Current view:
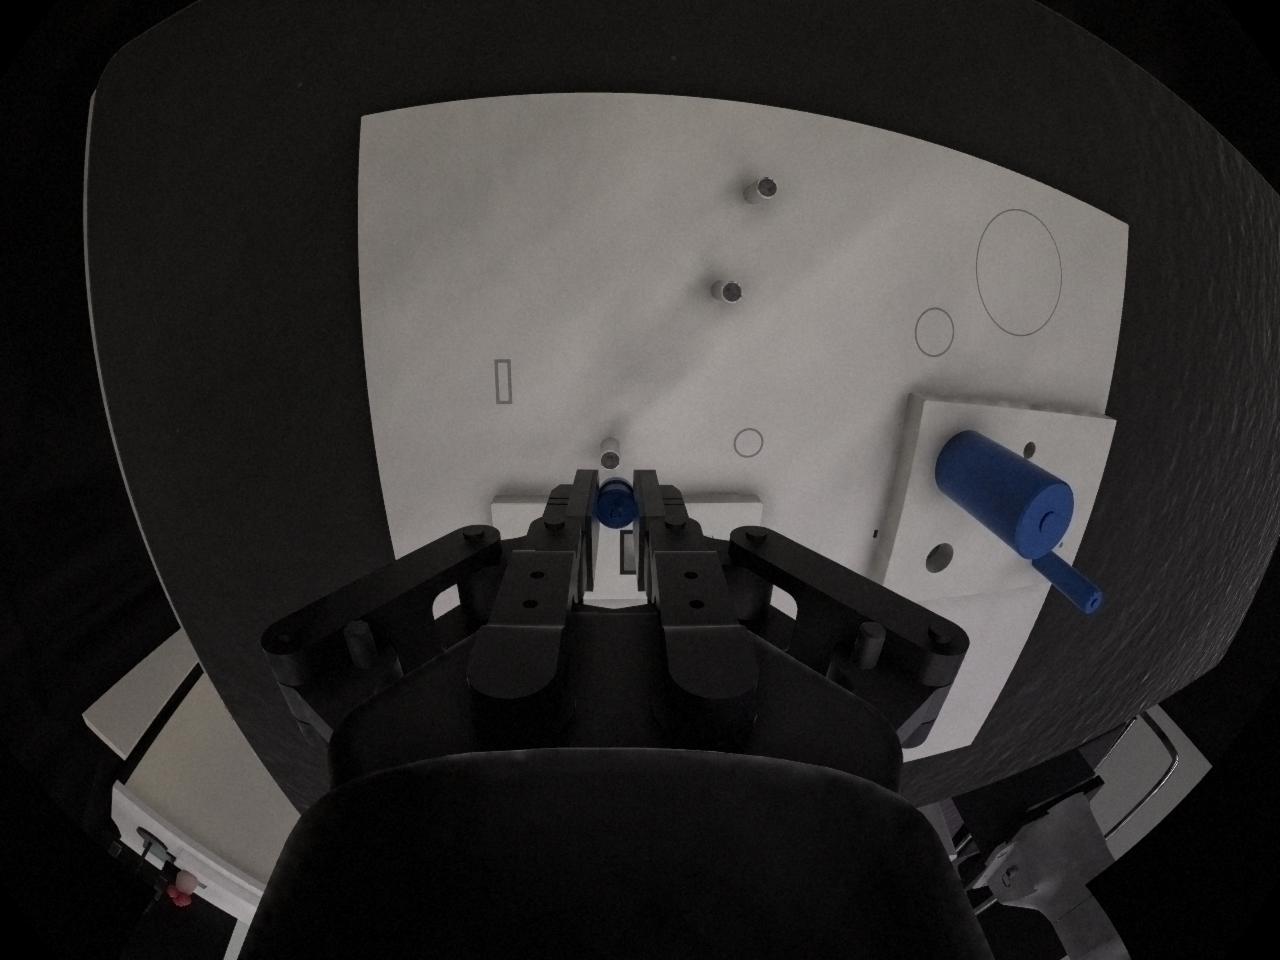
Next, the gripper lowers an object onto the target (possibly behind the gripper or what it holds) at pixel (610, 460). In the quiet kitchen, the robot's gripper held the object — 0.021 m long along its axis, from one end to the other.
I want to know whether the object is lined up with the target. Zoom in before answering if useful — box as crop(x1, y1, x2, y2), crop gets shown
crop(560, 420, 700, 560)
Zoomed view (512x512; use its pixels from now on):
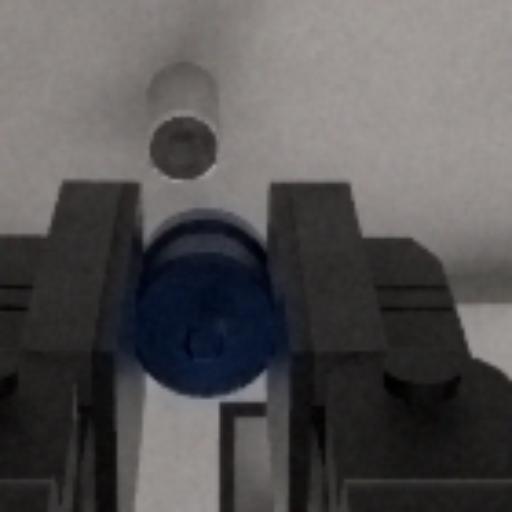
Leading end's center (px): (205, 274)
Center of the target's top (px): (183, 148)
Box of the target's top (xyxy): [144, 111, 223, 185]
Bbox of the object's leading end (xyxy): [135, 206, 275, 341]
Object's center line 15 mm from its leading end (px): (204, 324)
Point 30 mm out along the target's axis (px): (186, 268)
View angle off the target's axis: 20.4°
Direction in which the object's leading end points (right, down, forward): [-0.04, -0.24, 0.97]
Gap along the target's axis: 27.9 mm
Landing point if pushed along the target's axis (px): (200, 162)
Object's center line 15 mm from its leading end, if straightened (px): (209, 350)
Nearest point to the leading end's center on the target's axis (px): (186, 258)
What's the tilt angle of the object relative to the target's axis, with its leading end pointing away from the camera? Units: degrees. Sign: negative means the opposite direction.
8.7
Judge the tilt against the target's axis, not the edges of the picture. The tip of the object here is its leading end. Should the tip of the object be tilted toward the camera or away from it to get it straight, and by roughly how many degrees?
Toward the camera, 8.7°
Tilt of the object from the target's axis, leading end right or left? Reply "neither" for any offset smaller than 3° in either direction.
neither
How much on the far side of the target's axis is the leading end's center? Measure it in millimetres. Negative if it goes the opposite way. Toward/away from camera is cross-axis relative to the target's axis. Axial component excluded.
1.6
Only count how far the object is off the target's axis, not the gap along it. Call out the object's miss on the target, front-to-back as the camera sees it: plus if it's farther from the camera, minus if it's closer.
+1.6 mm
